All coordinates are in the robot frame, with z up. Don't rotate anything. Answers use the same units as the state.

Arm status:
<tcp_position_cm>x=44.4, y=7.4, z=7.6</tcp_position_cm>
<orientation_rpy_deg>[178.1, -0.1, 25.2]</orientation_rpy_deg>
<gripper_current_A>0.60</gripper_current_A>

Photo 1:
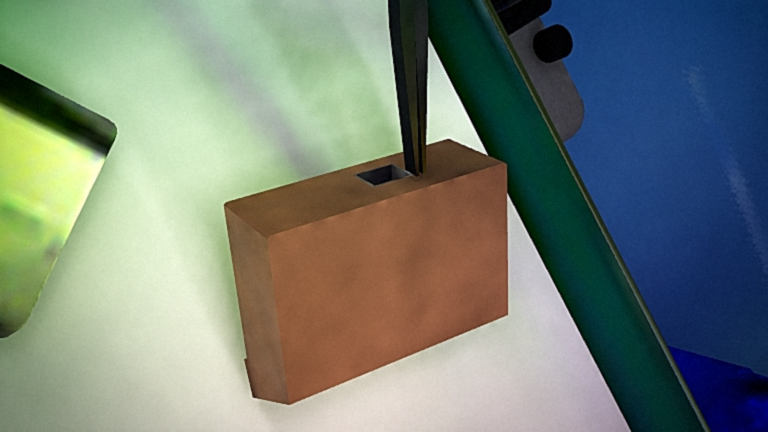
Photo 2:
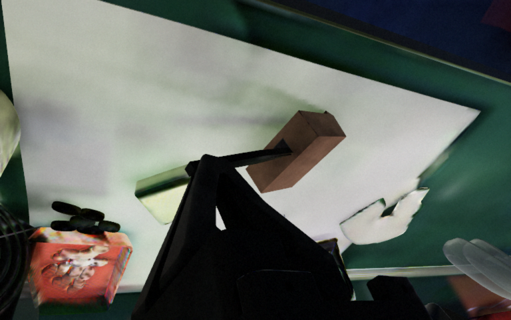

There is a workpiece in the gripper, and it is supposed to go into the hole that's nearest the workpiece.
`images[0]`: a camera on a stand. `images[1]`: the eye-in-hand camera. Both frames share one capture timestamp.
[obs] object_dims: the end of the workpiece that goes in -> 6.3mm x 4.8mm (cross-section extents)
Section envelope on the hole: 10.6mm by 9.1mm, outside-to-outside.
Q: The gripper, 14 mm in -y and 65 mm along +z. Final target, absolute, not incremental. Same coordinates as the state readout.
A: x=44.4, y=6.0, z=14.1
